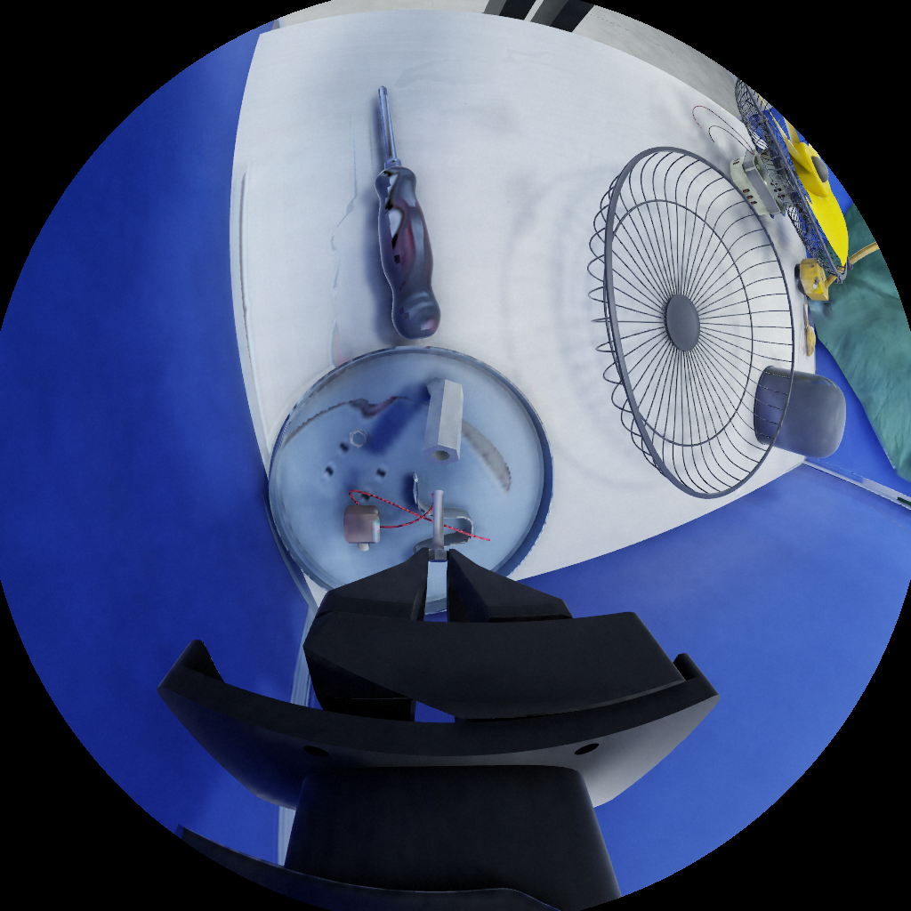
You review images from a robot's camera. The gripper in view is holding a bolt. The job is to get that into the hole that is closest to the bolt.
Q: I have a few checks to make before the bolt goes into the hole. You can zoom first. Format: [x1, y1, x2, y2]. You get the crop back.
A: [380, 430, 550, 600]
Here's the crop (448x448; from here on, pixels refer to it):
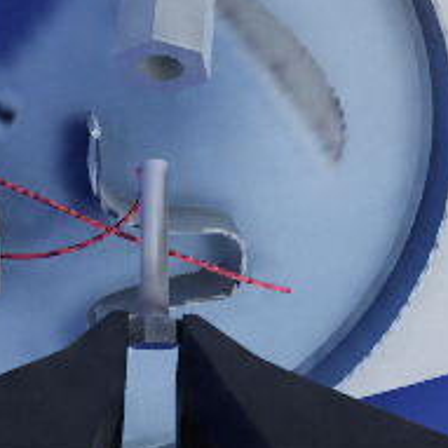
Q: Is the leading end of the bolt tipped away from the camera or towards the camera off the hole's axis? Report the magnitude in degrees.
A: 7° towards
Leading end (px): (154, 163)
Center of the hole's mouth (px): (161, 68)
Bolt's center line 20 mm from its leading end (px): (154, 279)
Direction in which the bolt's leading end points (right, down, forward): [-0.02, -0.90, 0.44]
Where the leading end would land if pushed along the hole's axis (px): (163, 68)
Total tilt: 8°
